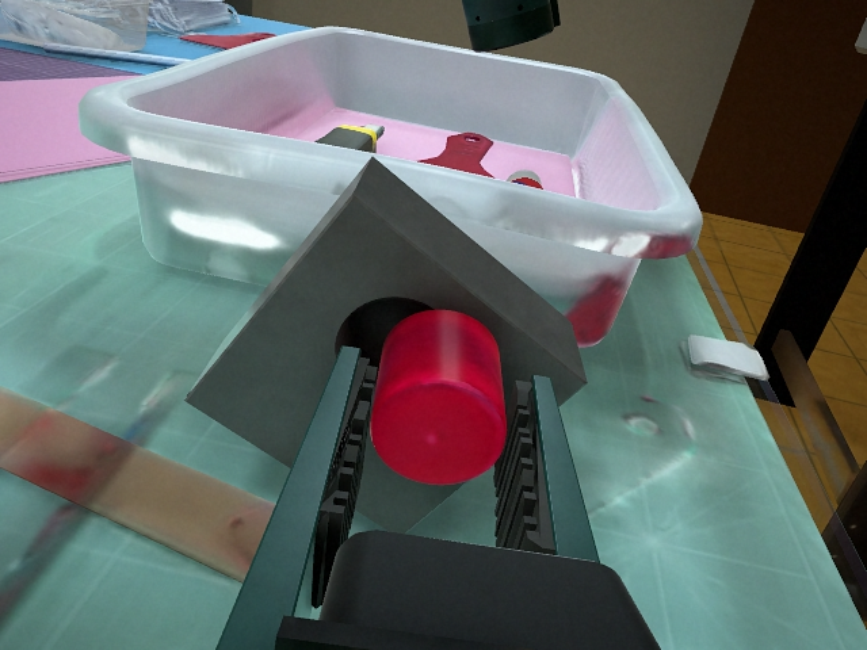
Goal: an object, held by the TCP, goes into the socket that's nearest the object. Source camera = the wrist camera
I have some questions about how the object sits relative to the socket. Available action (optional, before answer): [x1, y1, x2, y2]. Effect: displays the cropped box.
[230, 100, 630, 500]
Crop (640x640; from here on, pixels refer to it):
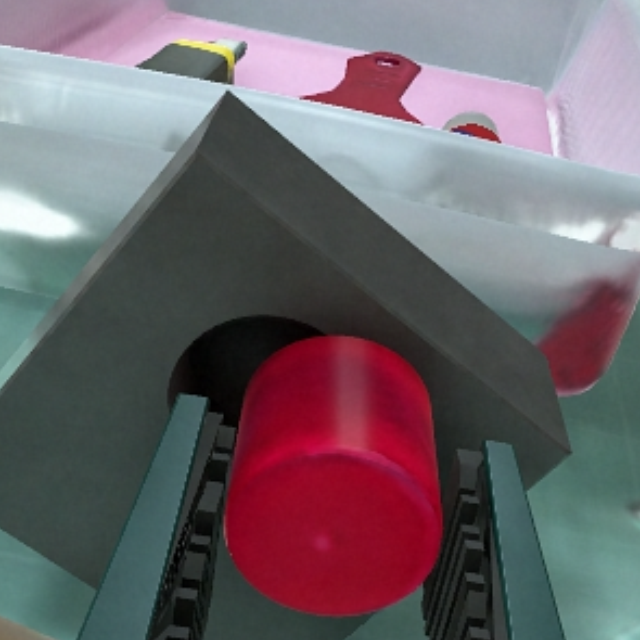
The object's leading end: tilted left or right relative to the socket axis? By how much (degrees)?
1 degree left
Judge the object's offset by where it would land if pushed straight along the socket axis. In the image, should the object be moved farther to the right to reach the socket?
No
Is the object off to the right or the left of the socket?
It's off to the right.
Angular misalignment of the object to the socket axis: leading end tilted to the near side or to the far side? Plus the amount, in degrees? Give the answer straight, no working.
3 degrees to the near side
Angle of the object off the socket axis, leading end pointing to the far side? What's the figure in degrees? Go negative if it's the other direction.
-3
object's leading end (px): (336, 414)
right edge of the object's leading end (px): (429, 426)
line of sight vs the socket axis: 32 degrees
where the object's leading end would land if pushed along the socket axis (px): (337, 407)
